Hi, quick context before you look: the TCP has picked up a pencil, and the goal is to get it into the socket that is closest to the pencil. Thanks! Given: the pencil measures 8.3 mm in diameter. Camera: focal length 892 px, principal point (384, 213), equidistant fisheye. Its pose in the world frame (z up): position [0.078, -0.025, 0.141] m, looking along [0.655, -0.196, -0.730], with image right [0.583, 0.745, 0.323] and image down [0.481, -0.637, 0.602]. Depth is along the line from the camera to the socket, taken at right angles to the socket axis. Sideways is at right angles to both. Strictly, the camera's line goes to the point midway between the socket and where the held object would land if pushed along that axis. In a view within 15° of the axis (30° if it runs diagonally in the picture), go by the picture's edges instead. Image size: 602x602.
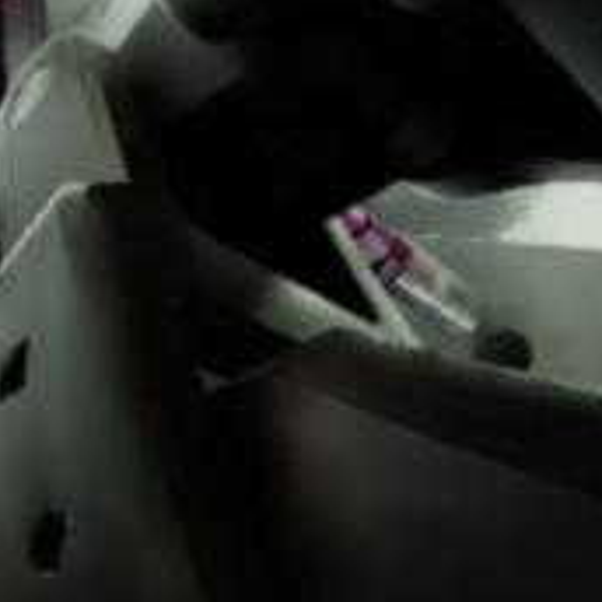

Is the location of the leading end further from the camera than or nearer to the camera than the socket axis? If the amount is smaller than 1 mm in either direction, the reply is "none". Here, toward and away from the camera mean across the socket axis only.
Further

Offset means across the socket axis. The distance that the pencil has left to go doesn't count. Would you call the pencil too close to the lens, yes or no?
No

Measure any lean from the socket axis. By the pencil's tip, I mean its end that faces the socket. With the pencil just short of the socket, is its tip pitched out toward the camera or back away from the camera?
Out toward the camera

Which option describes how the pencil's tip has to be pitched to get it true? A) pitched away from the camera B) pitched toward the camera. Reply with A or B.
A

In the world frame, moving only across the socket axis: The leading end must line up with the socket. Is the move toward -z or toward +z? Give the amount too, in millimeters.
9.0 mm +z

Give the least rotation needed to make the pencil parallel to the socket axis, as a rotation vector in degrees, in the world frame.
[0, 6, -4]

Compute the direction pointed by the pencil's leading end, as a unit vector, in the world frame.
[0.99, 0.07, 0.10]

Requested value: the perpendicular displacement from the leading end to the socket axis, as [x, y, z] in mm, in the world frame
[0.0, -0.3, 9.0]
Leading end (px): (467, 315)
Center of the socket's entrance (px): (499, 363)
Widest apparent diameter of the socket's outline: 74 px
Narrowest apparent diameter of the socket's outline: 59 px
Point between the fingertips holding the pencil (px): (67, 23)
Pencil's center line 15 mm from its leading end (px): (408, 274)
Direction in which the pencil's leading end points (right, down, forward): [0.66, 0.49, 0.56]
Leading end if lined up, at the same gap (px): (488, 355)
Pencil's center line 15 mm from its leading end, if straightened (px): (416, 275)
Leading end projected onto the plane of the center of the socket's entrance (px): (478, 323)
